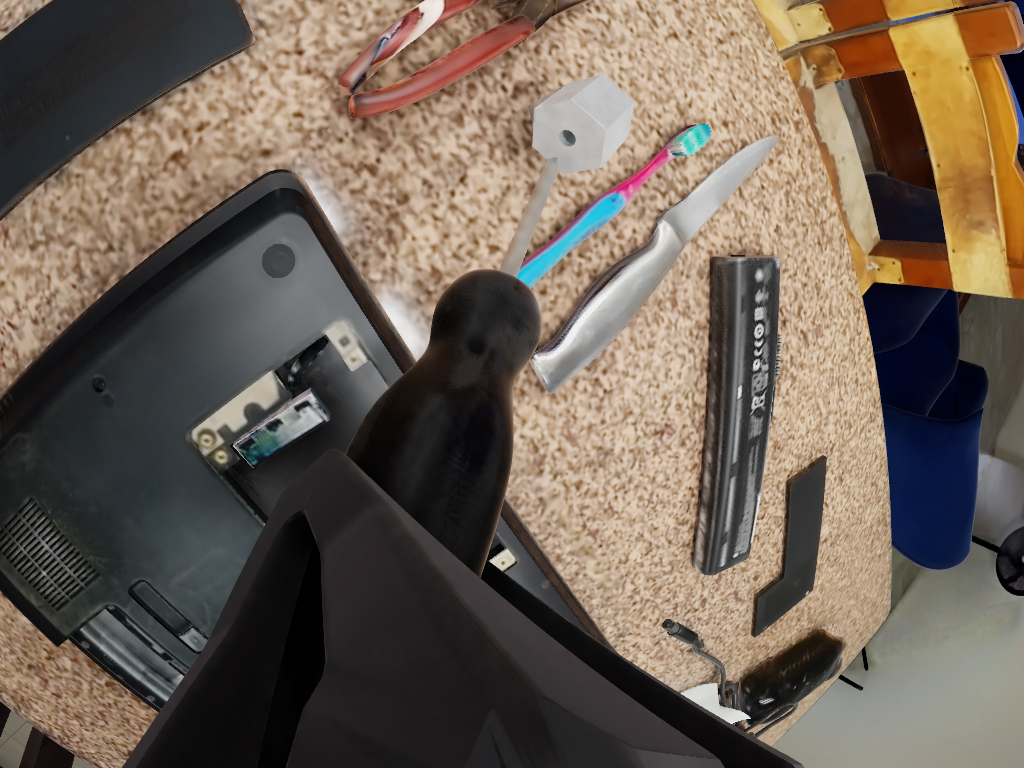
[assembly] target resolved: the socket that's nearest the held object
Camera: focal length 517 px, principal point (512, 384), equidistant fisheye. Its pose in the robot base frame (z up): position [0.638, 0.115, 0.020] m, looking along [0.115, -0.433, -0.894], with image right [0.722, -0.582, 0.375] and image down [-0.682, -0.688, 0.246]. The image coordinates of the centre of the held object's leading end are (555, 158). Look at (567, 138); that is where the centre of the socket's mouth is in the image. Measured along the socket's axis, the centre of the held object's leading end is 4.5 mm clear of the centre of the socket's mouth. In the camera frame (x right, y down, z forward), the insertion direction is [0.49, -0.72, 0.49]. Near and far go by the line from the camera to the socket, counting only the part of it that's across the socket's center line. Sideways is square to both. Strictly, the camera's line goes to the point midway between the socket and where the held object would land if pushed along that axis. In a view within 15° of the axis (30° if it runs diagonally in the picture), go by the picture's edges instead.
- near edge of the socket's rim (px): (572, 133)
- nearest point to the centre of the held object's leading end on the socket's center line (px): (561, 143)
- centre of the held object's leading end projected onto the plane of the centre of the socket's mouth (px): (560, 153)
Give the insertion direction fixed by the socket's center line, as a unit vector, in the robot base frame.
[0.90, 0.00, -0.43]
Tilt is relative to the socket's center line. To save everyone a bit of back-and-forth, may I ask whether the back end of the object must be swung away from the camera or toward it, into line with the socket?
Away
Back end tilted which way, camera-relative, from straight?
Toward the camera.
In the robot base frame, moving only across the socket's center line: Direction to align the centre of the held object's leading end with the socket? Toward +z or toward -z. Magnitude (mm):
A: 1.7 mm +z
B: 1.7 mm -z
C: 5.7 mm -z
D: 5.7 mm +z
D
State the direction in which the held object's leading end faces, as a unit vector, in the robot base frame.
[0.77, 0.13, -0.63]
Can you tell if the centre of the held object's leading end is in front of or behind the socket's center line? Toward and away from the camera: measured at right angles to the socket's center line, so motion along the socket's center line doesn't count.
behind
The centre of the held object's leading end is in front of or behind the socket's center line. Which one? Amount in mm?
7.0 mm behind
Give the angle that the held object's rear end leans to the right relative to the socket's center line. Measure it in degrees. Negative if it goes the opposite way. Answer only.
10
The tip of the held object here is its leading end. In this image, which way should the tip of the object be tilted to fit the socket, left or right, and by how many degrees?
Right, 10 degrees
